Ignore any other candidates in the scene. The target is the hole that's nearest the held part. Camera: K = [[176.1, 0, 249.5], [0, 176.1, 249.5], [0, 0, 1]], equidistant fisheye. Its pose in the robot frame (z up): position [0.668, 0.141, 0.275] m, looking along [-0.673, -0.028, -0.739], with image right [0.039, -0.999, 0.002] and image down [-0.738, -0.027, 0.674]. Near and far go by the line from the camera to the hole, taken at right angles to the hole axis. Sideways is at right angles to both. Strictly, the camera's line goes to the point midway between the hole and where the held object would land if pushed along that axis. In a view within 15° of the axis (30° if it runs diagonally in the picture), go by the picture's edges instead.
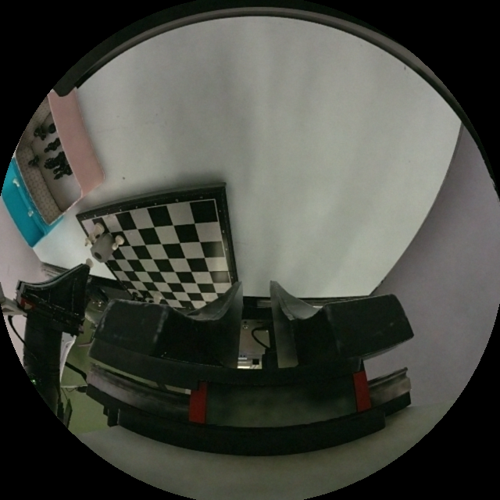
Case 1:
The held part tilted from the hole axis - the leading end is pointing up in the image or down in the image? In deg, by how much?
Hard to tell from this view: probably between 6° down and 34° down. I'd look again from closer, or from another side.
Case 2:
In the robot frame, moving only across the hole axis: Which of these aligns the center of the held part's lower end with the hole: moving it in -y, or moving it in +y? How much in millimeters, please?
Can't tell exactly from this view: somewhere between 10.0 mm -y and 2.0 mm +y. I'd look again from closer, or from another side.
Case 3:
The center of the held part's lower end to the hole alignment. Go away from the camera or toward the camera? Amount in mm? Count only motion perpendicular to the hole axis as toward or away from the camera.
Hard to tell from this view: probably between 8.0 mm toward and 8.0 mm away. A closer look or another angle would help.
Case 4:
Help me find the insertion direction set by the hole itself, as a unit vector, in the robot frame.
[0.00, 0.00, -1.00]
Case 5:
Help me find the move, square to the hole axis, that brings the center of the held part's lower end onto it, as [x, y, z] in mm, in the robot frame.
[-3.1, -2.4, 0.0]
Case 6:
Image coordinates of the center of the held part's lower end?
[90, 262]
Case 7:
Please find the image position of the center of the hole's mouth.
[97, 255]
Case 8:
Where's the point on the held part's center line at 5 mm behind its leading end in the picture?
[88, 264]
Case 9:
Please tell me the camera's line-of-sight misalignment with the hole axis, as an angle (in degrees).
63°
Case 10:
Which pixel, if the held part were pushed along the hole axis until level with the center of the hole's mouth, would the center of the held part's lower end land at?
[96, 254]
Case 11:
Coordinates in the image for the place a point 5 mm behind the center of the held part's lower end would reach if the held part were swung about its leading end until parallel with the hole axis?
[89, 264]
